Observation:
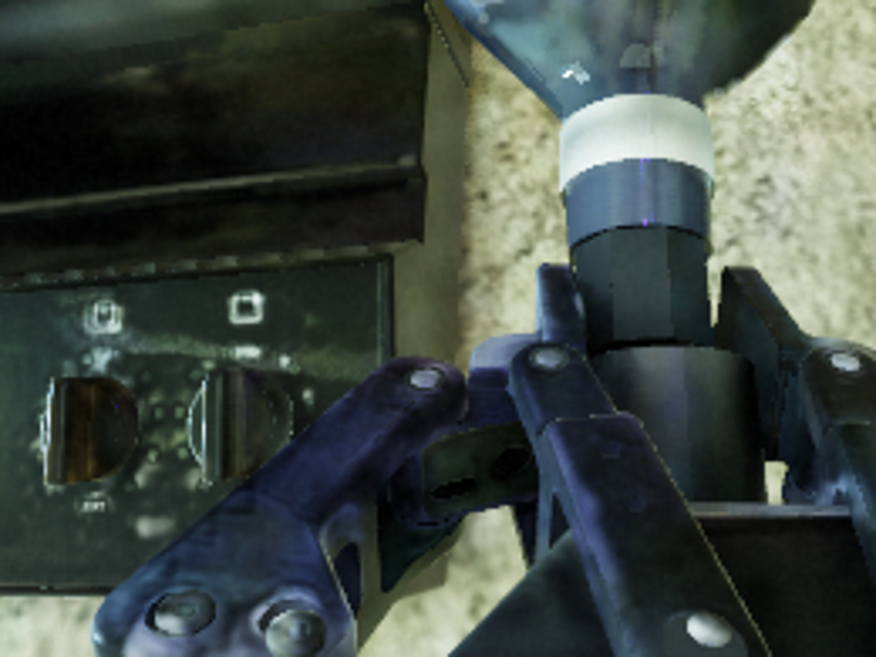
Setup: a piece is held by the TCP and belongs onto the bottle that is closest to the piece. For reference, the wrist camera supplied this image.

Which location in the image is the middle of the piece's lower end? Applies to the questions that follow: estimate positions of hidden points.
[663, 371]

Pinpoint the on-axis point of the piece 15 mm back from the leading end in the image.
[667, 455]

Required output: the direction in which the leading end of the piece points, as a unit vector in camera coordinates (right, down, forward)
[0.02, -0.91, 0.42]

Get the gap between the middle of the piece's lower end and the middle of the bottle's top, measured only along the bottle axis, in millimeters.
3.5 mm

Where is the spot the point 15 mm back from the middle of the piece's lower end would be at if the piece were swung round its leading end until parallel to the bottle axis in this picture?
[668, 455]

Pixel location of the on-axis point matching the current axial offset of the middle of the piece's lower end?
[646, 376]

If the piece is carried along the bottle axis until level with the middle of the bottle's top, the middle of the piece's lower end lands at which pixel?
[661, 352]

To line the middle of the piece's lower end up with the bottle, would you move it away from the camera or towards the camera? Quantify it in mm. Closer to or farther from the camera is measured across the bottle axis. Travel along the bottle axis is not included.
Can't tell exactly from this view: probably between 0.0 mm and 10.0 mm away. A closer look or another angle would help.
